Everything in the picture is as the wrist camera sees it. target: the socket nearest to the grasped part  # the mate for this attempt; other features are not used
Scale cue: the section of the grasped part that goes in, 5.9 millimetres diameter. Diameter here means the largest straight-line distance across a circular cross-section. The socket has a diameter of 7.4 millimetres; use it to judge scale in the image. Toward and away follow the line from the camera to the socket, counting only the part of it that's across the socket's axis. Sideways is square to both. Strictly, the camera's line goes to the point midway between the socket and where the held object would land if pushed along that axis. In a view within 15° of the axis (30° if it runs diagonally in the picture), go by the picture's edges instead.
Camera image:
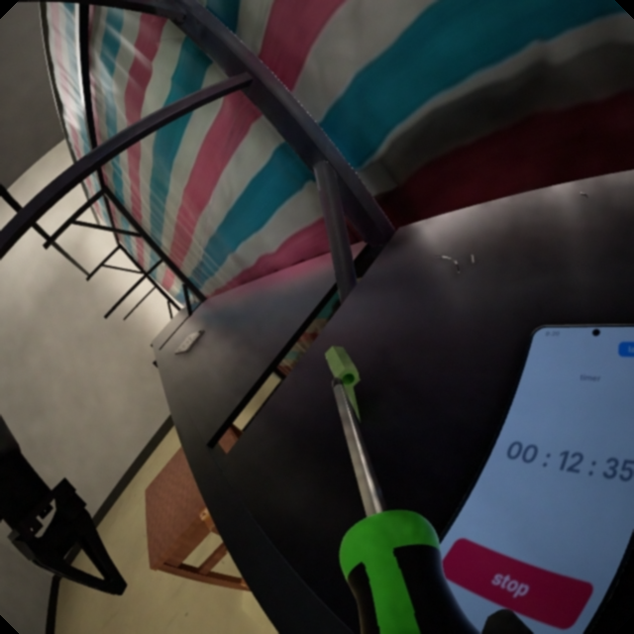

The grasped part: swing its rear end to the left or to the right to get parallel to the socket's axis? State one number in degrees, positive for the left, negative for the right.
-3
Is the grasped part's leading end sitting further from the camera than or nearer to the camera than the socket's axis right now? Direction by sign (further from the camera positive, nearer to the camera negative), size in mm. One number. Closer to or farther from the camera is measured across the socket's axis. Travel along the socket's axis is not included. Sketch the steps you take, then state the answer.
Leading end at (335, 378), socket at (348, 379)
Gap along the axis ≈ 1.6 mm
Pushed straight in, it lands at (335, 376)
Its miss has a component of 8.3 px nearer to the camera
Scale that way ≈ 1.44 px/mm
Offset = 8.3 / 1.44 = 5.8 mm
Final answer: -5.8
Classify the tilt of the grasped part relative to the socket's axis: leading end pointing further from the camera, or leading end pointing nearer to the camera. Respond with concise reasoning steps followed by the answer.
If it were straight, the grasped part would be seen about 35° from end-on
It's seen about 22° from end-on
Its rear end leans 35 - 22 = 13° nearer to the camera, so its leading end points further from the camera
Final answer: further
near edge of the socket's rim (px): (345, 374)
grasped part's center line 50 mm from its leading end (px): (349, 422)
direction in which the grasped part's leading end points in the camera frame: [-0.05, -0.17, 0.98]
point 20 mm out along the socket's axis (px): (359, 399)
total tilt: 13 degrees
